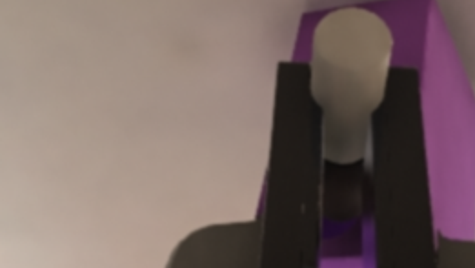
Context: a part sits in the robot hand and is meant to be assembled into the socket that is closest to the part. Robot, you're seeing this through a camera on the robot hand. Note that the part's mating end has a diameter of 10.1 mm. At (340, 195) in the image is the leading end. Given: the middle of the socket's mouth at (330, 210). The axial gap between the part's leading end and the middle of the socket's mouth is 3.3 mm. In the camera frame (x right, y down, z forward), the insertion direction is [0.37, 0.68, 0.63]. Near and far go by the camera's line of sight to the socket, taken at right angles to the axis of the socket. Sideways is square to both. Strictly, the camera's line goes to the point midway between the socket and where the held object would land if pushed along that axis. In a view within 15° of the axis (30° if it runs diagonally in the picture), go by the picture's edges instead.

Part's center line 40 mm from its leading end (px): (343, 57)
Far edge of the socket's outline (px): (316, 189)
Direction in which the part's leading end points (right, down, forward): [0.02, 0.60, 0.80]
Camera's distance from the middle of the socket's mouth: 15.6 cm
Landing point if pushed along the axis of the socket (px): (347, 206)
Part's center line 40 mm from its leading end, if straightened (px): (238, 32)
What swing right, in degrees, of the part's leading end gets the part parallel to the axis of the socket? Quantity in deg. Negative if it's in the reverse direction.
14
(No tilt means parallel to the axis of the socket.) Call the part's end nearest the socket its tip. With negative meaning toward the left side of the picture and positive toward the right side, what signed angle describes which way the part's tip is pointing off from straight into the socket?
-14°
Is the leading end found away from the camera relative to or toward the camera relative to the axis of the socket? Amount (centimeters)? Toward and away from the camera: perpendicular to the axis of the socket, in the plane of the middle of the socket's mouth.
Toward, 0.14 cm
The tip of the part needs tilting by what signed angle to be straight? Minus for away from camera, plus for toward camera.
+19°
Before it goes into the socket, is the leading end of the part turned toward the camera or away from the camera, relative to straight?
away
